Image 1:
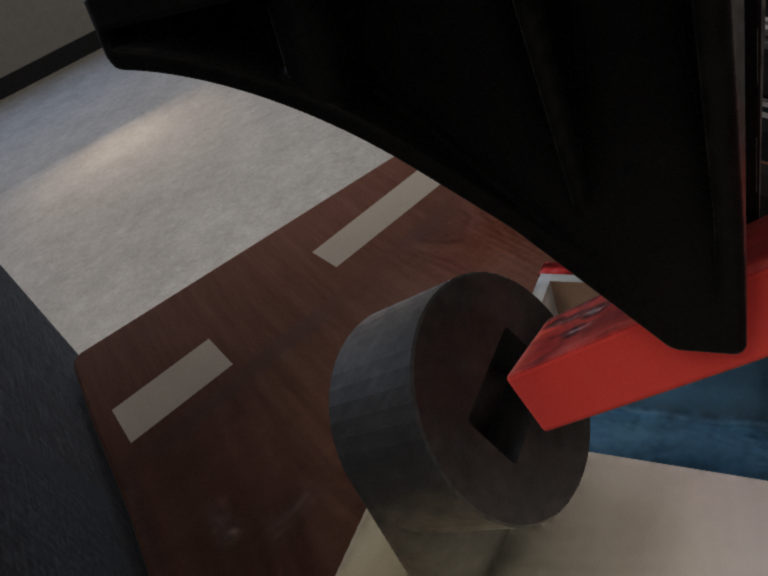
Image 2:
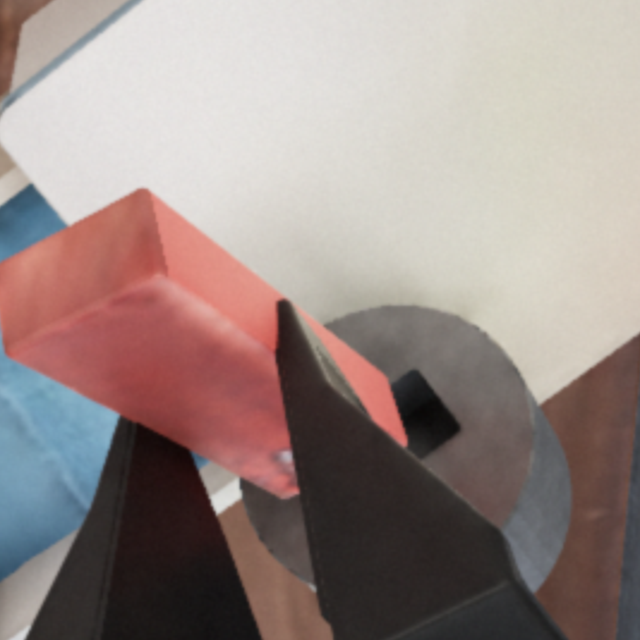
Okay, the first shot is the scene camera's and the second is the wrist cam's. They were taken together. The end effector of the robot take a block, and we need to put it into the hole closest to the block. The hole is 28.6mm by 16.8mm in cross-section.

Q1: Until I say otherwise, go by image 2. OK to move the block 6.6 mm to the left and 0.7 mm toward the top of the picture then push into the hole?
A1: Not yet. That move goes the wrong way. Tilt the block's rear end 5° to the right and 5° toward the top of the picture, pivoting on its leading end. Roll it 17° anticlockwise, as seen from its rear end. Move the block 6.6 mm to the right and 0.7 mm toward the top of the picture. Then slide it straight in.

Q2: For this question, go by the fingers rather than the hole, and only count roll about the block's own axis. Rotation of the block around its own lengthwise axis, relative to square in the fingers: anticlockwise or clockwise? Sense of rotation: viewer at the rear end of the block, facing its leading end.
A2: Clockwise
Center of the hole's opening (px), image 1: x=510, y=392
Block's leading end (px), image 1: x=544, y=373
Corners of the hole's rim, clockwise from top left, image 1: x=505, y=325, x=548, y=368, x=515, y=465, x=467, y=421
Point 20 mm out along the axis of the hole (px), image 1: x=580, y=375
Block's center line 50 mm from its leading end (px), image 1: x=754, y=287
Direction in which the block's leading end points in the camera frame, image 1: [-0.62, 0.40, 0.67]
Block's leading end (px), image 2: x=335, y=438
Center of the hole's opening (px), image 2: x=378, y=440
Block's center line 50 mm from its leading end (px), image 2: x=203, y=353
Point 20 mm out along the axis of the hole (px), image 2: x=342, y=399
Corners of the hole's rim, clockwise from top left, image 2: x=298, y=451, x=415, y=366, x=463, y=429, x=340, y=518
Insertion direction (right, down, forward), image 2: [0.43, 0.53, 0.73]
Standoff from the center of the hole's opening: 6.2 mm
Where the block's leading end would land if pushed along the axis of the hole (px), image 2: x=346, y=450
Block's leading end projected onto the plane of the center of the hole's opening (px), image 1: x=524, y=378

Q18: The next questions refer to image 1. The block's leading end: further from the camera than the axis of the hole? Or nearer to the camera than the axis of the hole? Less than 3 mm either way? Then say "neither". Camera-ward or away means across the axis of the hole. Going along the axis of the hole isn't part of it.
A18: Further

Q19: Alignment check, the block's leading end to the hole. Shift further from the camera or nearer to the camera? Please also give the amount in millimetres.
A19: Nearer, 6.2 mm
